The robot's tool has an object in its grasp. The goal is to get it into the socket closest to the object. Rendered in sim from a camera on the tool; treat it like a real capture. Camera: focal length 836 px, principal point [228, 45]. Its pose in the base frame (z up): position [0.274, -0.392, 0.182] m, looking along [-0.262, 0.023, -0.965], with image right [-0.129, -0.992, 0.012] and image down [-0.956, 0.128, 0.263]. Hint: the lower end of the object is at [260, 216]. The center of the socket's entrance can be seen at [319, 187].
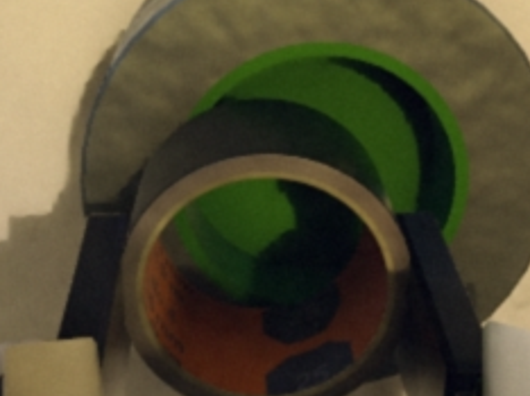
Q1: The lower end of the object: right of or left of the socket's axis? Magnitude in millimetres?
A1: left, 11.6 mm
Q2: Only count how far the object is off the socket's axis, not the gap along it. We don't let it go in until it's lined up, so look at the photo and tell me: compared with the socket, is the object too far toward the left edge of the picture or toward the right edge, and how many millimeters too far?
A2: Toward the left edge, 11.6 mm
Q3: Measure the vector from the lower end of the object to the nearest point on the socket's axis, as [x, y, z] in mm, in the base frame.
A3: [2.9, -11.5, 0.0]
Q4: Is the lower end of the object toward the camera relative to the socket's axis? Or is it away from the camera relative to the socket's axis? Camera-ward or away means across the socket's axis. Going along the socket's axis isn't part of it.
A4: away
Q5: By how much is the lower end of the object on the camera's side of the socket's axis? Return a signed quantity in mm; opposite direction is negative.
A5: -2.2
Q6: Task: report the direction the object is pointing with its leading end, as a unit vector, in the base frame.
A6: [0.00, -0.02, -1.00]
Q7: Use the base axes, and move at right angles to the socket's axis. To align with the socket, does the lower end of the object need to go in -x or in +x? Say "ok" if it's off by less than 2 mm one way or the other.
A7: +x
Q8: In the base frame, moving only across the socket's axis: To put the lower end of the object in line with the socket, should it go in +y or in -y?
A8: -y
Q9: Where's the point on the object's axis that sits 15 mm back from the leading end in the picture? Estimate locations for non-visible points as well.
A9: [263, 257]
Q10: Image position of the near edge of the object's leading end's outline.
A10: [237, 99]
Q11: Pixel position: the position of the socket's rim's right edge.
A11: [455, 162]
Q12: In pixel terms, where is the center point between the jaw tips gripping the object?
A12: [261, 255]
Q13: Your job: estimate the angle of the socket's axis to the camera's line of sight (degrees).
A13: 26°
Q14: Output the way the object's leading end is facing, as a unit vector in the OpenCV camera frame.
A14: [0.00, -0.26, 0.96]
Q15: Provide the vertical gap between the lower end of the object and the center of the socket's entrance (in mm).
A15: 3.1 mm
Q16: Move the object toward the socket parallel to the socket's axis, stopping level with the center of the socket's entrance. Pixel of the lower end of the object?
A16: [259, 208]
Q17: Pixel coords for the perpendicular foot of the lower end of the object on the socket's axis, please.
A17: [321, 194]
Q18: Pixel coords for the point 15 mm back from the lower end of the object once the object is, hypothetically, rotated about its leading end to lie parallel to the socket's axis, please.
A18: [265, 257]
